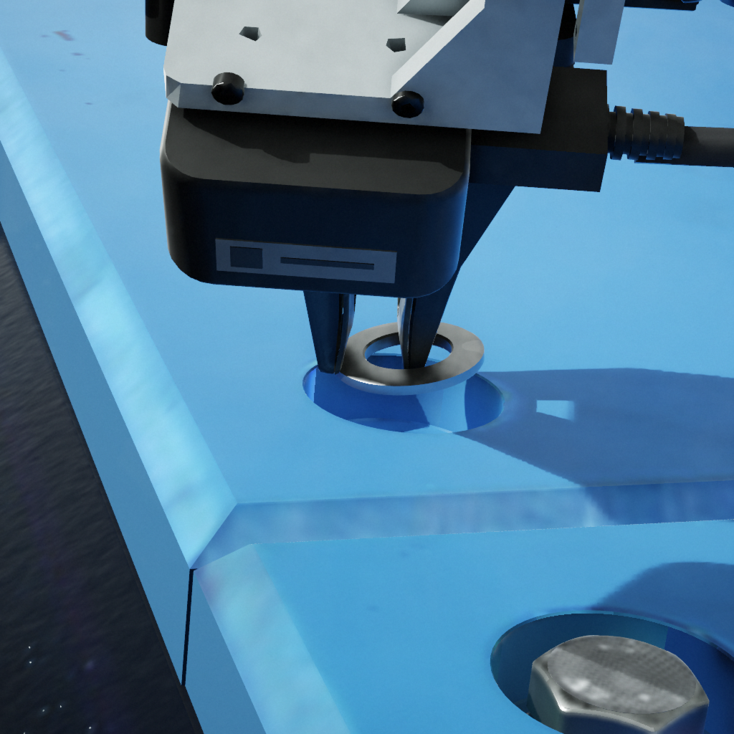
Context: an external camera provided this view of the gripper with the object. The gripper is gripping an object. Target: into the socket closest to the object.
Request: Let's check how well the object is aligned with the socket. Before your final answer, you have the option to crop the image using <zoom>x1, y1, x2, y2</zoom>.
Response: <zoom>190, 210, 550, 570</zoom>
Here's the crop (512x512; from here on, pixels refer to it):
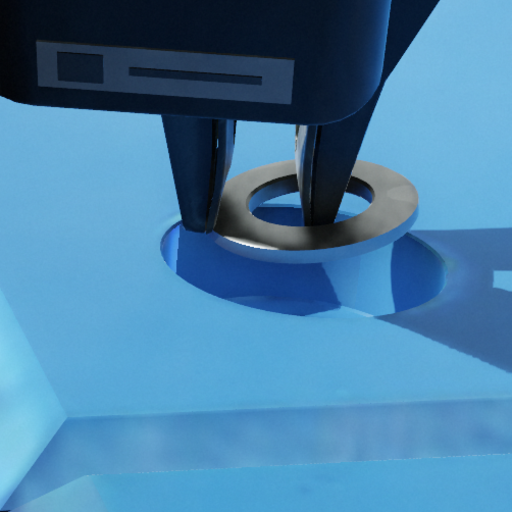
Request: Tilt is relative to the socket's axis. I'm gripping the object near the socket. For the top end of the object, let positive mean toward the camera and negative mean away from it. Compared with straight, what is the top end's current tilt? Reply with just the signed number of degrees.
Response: 4
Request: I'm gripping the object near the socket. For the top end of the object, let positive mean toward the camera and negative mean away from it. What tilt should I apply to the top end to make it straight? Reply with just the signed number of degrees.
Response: -4
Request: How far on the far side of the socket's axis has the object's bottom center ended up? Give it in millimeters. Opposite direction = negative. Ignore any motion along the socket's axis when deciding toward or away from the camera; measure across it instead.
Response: 0
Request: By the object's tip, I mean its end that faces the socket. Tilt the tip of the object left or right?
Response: Left
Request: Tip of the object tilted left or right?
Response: Right
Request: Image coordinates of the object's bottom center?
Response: (311, 217)
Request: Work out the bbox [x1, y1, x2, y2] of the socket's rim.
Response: [161, 204, 445, 316]
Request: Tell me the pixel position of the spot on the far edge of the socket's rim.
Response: (310, 206)
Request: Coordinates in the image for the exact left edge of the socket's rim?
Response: (161, 241)
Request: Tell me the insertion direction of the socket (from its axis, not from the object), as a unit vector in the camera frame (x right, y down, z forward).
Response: [-0.10, 0.92, 0.37]
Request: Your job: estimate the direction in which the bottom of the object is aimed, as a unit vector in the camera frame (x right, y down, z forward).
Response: [0.08, 0.90, 0.42]
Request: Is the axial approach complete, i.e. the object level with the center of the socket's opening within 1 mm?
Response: No
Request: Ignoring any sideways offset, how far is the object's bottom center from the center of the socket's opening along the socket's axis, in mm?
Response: 6 mm
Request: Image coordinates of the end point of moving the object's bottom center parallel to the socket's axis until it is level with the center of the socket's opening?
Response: (306, 259)
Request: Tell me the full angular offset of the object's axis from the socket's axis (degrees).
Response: 10
